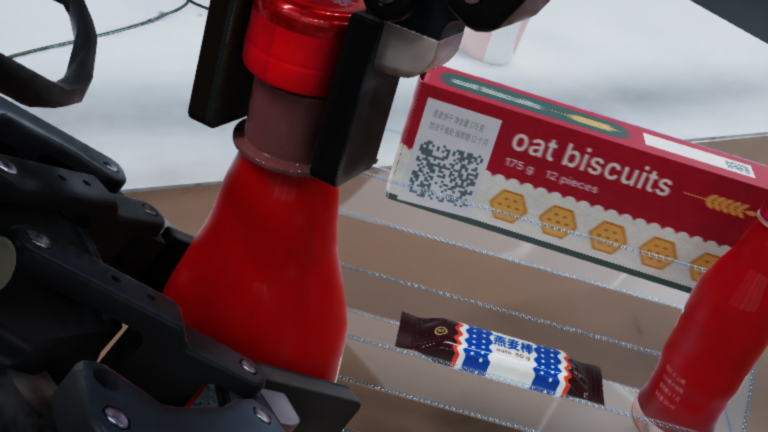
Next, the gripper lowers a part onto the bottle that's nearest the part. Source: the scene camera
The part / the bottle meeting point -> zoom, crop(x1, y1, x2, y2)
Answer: crop(200, 0, 420, 220)
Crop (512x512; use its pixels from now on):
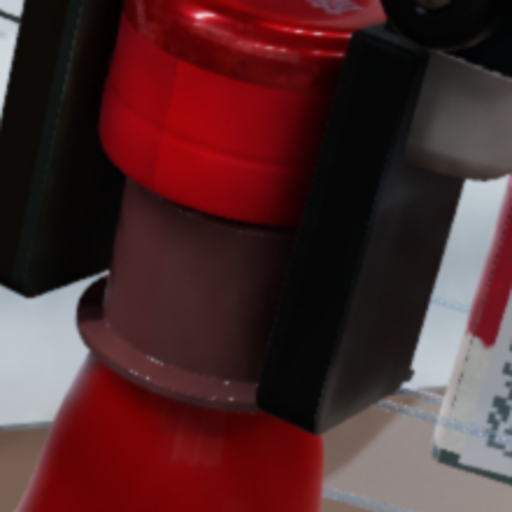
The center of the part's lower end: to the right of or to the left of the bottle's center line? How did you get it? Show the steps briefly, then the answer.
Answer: Leading end at (238, 161), bottle at (247, 179)
Gap along the axis ≈ 2.2 mm
Pushed straight on, it lands at (233, 181)
Its miss has a component of 13.3 px left
Scale that way ≈ 10.07 px/mm
Offset = 13.3 / 10.07 = 1.3 mm
So: left
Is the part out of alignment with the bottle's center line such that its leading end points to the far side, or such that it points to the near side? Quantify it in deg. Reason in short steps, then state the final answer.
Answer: If it were straight, the part would be seen about 67° from end-on
It's seen about 67° from end-on
Its upper end leans 67 - 67 = 0°
So: 0 degrees
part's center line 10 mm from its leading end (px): (258, 67)
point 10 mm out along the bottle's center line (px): (268, 88)
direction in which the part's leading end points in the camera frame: [-0.24, 0.83, 0.51]
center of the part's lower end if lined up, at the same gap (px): (252, 159)
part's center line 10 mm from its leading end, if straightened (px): (258, 68)
